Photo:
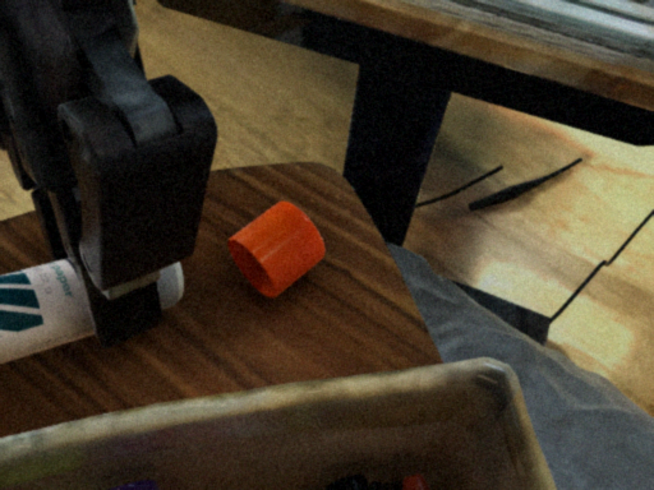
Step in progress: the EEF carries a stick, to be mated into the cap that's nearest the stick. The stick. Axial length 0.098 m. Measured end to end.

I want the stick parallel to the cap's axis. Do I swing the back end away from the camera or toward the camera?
Away

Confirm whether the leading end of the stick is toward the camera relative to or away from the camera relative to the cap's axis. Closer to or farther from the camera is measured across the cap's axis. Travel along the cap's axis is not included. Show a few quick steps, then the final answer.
Leading end at x=170, y=270, cap at x=251, y=268
Gap along the axis ≈ 22.7 mm
Pushed straight in, it lands at x=220, y=233
Its miss has a component of 3.2 px away from the camera
Scale that way ≈ 0.75 px/mm
Offset = 3.2 / 0.75 = 4.3 mm
=> Away

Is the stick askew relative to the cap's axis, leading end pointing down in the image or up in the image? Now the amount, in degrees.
Down, 19°
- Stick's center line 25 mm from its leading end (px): x=103, y=290
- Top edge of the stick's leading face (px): x=160, y=241
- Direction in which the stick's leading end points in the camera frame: [0.80, -0.24, 0.56]
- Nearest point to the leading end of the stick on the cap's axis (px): x=202, y=307
